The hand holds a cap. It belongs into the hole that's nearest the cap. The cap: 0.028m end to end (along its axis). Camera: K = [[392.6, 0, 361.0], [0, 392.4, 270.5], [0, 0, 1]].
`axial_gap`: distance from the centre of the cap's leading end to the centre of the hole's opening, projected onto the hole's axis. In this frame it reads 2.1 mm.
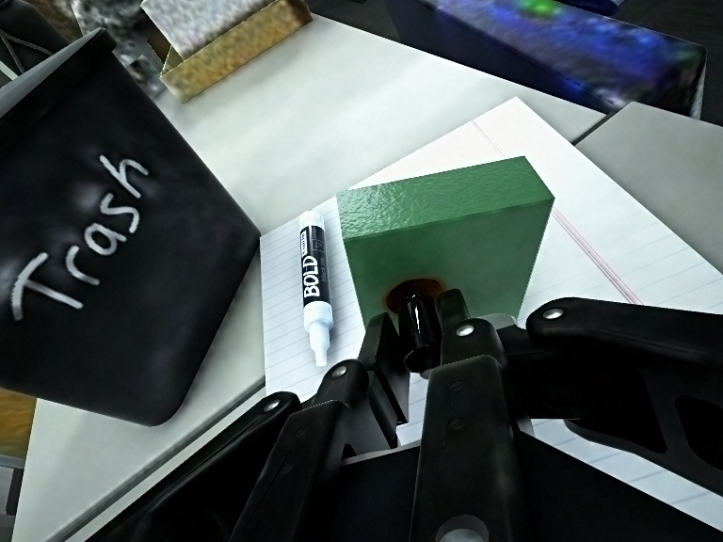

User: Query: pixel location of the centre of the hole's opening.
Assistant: (414, 297)
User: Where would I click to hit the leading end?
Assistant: (416, 306)
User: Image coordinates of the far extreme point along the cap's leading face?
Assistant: (419, 318)
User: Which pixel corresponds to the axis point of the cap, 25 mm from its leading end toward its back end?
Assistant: (431, 365)
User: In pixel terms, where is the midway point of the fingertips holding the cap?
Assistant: (422, 326)
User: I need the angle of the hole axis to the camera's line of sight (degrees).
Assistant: 55 degrees
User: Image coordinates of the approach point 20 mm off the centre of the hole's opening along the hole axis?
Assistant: (428, 344)
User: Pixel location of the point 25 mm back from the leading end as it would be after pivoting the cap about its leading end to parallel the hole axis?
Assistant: (433, 367)
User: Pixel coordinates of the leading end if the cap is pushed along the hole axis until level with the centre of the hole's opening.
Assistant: (415, 301)
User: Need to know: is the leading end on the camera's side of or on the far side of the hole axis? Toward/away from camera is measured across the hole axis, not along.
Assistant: far side
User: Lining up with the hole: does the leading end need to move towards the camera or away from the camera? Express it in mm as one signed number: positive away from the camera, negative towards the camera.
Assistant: -2.7
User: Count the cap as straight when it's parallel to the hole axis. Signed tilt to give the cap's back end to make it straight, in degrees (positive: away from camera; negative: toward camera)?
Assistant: +4°
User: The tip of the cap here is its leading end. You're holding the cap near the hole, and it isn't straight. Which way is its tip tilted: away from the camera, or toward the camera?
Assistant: away
